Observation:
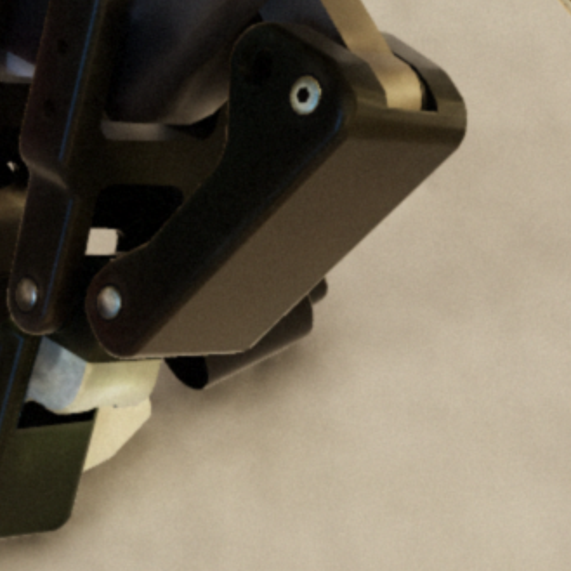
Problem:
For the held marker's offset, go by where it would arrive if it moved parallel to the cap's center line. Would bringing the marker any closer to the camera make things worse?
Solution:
No

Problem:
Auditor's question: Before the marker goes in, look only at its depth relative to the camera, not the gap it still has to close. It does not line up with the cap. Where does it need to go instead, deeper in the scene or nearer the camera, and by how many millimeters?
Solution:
Nearer the camera, 3.2 mm

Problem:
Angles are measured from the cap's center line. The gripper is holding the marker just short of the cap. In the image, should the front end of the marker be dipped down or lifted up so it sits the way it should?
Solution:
up

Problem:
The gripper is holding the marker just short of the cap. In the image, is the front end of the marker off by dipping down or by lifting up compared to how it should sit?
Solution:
down

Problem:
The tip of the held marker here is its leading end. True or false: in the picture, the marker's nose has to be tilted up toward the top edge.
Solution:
True

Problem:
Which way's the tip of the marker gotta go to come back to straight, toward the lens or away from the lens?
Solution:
Toward

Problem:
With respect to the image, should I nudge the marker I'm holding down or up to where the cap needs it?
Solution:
up

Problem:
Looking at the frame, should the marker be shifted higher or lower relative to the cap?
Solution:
Higher

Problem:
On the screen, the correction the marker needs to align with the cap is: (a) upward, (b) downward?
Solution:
(a) upward
